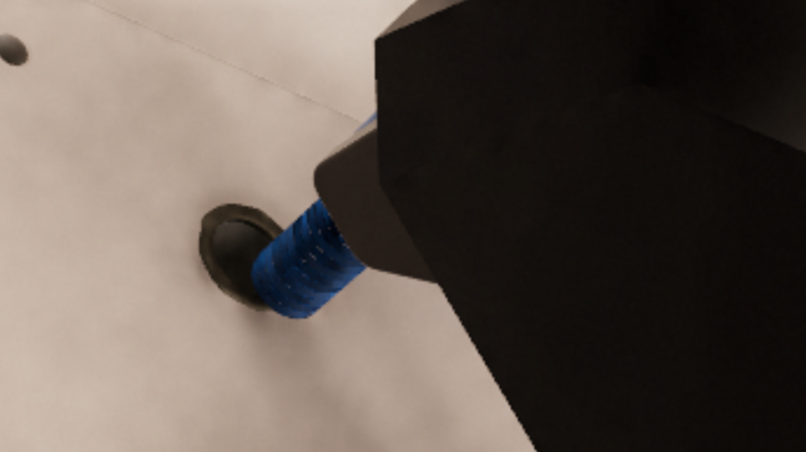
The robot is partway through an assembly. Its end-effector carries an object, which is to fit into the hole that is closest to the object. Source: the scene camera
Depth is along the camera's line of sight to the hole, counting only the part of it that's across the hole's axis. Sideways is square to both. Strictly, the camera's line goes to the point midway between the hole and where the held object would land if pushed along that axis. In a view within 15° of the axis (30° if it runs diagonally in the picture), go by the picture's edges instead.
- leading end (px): (285, 284)
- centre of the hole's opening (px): (250, 256)
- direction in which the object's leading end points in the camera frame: [-0.53, 0.46, 0.71]
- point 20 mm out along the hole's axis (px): (363, 153)
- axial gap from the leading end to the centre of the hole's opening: 2.3 mm
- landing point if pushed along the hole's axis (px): (273, 295)
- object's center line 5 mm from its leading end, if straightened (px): (313, 260)
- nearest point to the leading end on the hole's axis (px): (262, 245)

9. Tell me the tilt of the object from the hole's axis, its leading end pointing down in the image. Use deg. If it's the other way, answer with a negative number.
1
